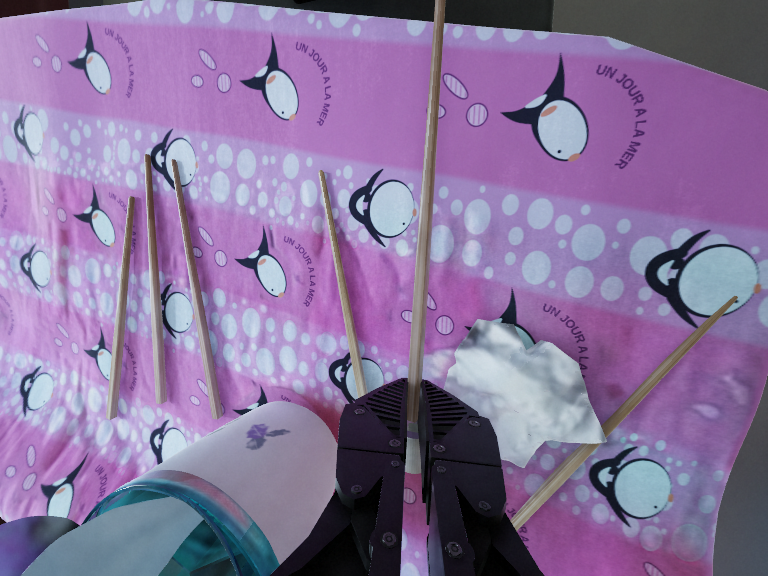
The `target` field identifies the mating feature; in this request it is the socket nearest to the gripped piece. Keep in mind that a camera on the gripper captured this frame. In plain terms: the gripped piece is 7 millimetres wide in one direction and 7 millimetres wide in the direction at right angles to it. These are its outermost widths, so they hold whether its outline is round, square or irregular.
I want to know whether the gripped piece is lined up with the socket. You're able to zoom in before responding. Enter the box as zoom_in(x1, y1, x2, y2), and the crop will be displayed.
zoom_in(360, 380, 460, 480)
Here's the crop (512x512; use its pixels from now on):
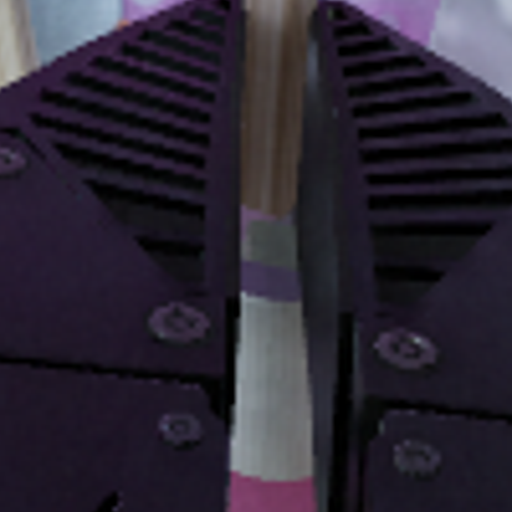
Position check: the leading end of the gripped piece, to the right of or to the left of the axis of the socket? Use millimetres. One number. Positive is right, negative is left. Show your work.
Leading end at (266, 211), socket at (278, 244)
Gap along the axis ≈ 2.9 mm
Pushed straight in, it lands at (265, 234)
Its miss has a component of 12.9 px left
Scale that way ≈ 8.47 px/mm
Offset = 12.9 / 8.47 = 1.5 mm
Final answer: -1.5
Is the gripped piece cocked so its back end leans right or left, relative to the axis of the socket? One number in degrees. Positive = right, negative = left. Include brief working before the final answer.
Leading end at (266, 211)
20 mm back along its center line: (277, 55)
If it were straight, that would be at (274, 53)
The difference has a component of 2.7 px right
At about 8.58 px/mm, that's 2.7 / 8.58 = 0.3 mm
Its back end leans asin(0.3 / 20) = 1° that way, so its leading end points left
Final answer: 1
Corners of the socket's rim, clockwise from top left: (249, 218), (316, 230), (308, 272), (238, 259)
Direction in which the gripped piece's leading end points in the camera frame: [-0.05, 0.99, 0.15]
